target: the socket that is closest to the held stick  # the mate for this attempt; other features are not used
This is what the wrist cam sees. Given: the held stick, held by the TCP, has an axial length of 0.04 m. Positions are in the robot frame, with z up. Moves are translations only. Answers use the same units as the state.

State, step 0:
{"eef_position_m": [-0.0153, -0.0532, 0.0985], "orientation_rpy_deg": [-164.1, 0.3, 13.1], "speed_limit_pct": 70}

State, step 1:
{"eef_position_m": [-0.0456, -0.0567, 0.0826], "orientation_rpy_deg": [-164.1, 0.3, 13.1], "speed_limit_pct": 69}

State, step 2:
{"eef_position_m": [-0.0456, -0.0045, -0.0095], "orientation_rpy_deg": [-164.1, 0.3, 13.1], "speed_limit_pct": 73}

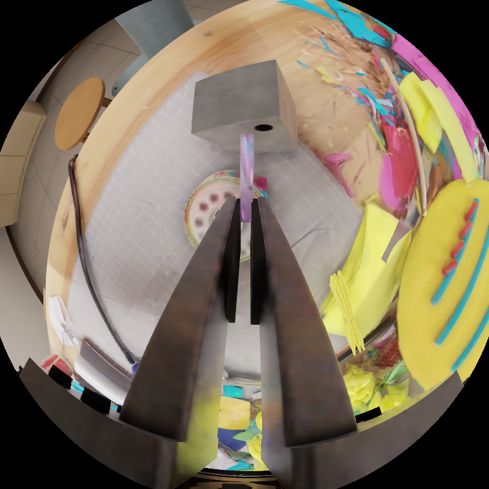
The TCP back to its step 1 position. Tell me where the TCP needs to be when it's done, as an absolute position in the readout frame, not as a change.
[-0.0456, -0.0567, 0.0826]
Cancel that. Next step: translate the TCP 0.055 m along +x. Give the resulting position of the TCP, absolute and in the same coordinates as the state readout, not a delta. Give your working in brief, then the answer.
Now at [-0.0456, -0.0045, -0.0095]
Move by [0.0550, 0.0000, 0.0000]
x: -0.0456 + 0.0550 = 0.0094
y: -0.0045 + 0.0000 = -0.0045
z: -0.0095 + 0.0000 = -0.0095
Answer: [0.0094, -0.0045, -0.0095]
